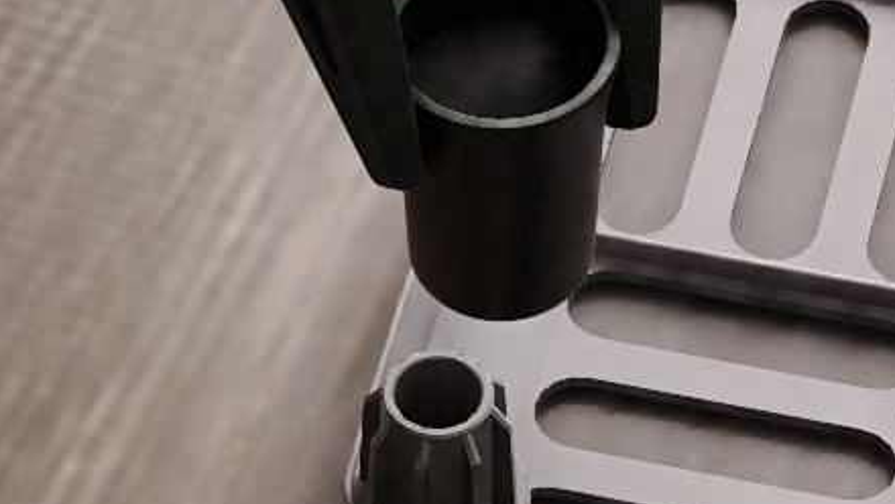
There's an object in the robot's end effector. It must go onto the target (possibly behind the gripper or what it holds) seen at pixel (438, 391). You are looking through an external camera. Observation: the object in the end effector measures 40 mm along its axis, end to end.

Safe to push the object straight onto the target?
Not yet. Move the object 7.7 mm left and 2.6 mm away from the camera. Then guide it straight on.
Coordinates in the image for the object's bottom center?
(501, 254)
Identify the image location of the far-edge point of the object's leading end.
(501, 182)
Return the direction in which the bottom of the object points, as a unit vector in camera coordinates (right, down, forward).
[0.04, 0.58, 0.81]
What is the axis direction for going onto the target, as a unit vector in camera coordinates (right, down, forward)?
[0.03, 0.60, 0.80]
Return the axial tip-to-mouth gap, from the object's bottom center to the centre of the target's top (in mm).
30.3 mm
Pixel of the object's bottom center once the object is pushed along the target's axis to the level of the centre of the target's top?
(499, 408)
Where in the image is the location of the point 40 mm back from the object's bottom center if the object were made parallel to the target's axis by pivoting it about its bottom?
(504, 32)
